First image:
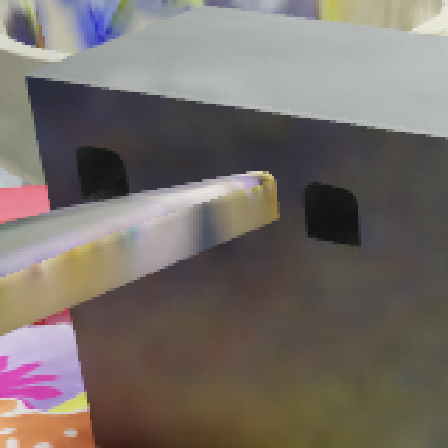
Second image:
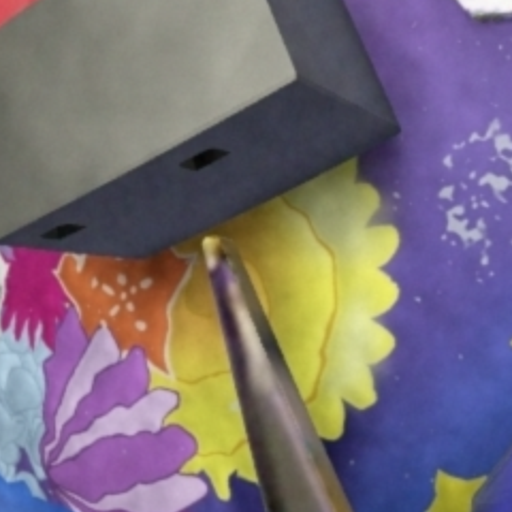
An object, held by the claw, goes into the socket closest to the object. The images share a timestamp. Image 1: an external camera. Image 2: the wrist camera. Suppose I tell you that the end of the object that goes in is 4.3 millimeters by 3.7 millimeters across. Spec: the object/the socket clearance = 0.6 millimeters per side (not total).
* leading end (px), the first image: (268, 192)
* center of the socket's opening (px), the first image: (331, 213)
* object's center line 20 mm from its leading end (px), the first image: (143, 231)
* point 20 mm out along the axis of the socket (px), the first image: (207, 289)
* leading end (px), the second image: (214, 237)
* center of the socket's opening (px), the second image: (203, 159)
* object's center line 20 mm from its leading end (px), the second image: (271, 400)
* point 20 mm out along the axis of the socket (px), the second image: (254, 313)
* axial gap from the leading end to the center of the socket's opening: 11 mm
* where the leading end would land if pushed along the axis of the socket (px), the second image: (186, 150)
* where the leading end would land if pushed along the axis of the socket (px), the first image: (335, 155)
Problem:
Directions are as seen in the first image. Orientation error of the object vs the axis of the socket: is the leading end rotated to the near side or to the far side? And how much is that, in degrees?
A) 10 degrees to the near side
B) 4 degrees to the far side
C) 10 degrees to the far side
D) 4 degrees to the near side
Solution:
C
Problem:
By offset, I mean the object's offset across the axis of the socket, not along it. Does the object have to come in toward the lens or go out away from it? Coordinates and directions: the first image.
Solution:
out
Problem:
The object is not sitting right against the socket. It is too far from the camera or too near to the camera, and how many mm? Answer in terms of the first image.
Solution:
Too near to the camera, by 3 mm.
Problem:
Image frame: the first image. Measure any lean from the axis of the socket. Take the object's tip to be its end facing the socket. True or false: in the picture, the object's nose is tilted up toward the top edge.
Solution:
False
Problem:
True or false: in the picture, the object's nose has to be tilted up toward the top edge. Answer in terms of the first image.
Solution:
True
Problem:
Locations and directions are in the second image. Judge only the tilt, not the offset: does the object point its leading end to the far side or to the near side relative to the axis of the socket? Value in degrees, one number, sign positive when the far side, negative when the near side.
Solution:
11
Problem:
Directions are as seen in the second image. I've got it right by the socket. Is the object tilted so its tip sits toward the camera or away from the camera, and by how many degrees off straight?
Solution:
Tip away from the camera, 11°
